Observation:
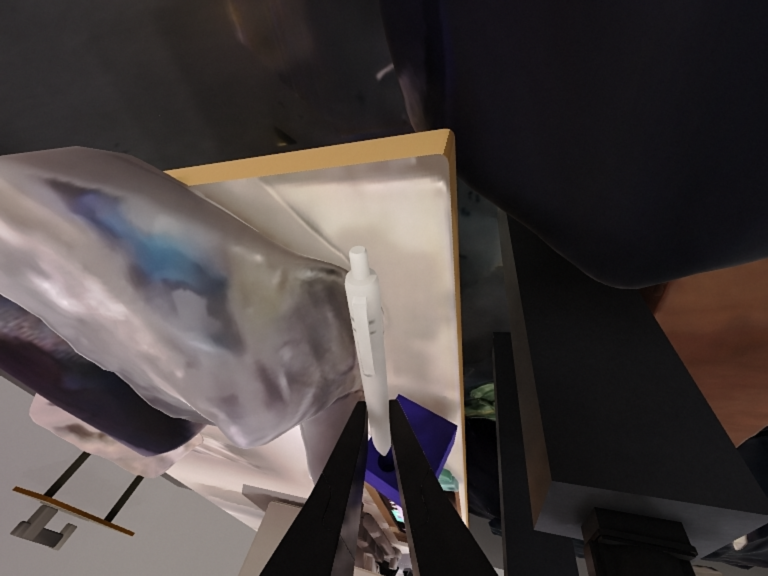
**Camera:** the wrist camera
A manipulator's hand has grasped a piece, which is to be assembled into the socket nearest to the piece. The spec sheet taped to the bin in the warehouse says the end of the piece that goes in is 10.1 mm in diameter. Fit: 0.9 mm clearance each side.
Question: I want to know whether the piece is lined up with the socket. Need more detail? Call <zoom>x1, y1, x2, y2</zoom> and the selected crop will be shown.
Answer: <zoom>320, 390, 420, 490</zoom>
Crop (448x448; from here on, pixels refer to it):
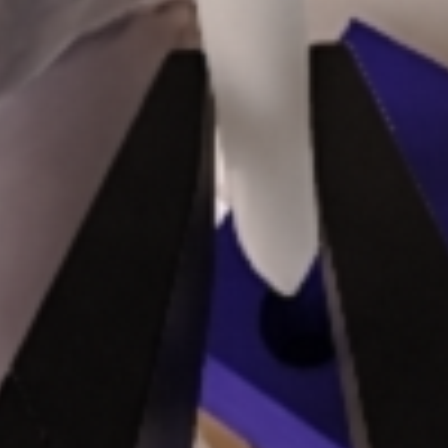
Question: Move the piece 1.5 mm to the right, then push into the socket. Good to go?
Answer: Yes. It's already straight, so go ahead.
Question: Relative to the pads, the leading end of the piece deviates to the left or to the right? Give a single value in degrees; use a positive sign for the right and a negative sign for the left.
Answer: 0
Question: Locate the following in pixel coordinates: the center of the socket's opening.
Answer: [304, 318]
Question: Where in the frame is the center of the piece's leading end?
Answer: [288, 293]
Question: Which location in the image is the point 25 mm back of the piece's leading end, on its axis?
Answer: [277, 209]
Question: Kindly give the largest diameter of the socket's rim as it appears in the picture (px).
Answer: 98
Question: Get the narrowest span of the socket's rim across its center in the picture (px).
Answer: 90
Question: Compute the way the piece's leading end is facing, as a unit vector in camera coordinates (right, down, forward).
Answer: [0.05, 0.75, 0.66]
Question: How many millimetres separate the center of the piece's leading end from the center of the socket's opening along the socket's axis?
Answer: 8.3 mm
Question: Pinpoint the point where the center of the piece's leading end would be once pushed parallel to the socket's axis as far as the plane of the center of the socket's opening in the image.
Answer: [292, 319]
